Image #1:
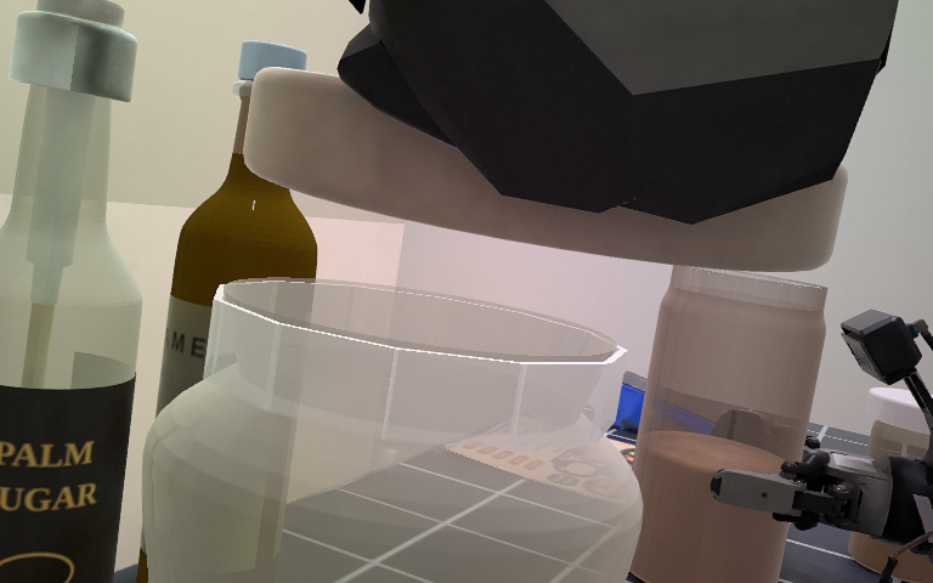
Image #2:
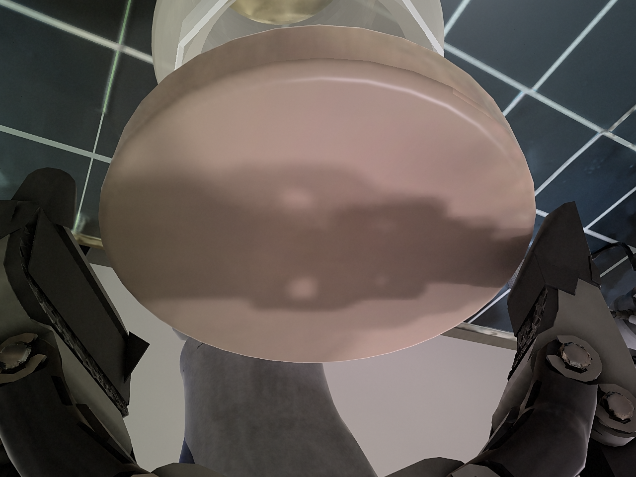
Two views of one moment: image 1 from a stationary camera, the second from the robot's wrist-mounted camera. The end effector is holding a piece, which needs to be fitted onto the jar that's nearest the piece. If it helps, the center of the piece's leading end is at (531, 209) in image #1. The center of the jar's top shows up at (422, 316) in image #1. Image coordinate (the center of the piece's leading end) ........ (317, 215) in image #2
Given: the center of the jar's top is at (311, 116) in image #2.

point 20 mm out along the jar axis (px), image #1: (437, 212)
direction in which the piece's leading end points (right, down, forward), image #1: [-0.16, 0.97, 0.19]
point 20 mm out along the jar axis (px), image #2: (319, 158)
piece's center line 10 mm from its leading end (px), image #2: (318, 242)
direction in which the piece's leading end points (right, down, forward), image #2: [-0.03, -0.73, 0.68]
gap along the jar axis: 2.3 cm
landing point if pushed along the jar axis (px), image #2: (308, 164)
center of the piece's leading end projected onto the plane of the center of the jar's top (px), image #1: (512, 330)
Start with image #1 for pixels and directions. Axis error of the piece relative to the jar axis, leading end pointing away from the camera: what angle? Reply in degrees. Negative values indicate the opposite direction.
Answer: 5
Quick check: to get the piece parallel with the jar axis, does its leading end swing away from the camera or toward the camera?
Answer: toward
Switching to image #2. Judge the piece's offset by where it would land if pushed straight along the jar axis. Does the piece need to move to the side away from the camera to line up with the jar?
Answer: No
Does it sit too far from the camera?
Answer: Yes.
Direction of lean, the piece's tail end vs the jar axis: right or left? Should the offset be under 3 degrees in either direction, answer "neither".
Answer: left
